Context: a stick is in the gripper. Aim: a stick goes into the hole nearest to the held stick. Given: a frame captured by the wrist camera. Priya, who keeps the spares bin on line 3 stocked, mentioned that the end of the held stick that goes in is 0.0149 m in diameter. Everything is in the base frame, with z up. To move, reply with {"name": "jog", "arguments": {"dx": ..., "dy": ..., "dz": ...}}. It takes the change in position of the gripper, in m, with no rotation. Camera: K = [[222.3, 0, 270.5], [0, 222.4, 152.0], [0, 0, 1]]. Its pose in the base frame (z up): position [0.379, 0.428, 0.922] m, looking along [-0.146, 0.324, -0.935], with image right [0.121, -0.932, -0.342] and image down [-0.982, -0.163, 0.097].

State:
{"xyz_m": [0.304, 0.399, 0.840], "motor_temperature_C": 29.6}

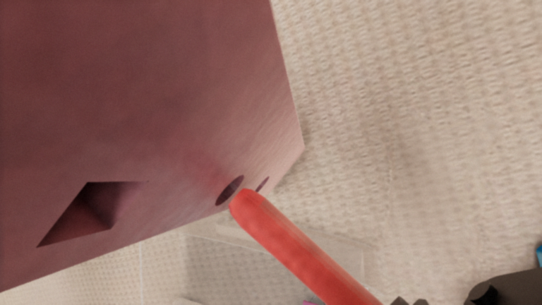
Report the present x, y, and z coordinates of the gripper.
[0.304, 0.399, 0.840]
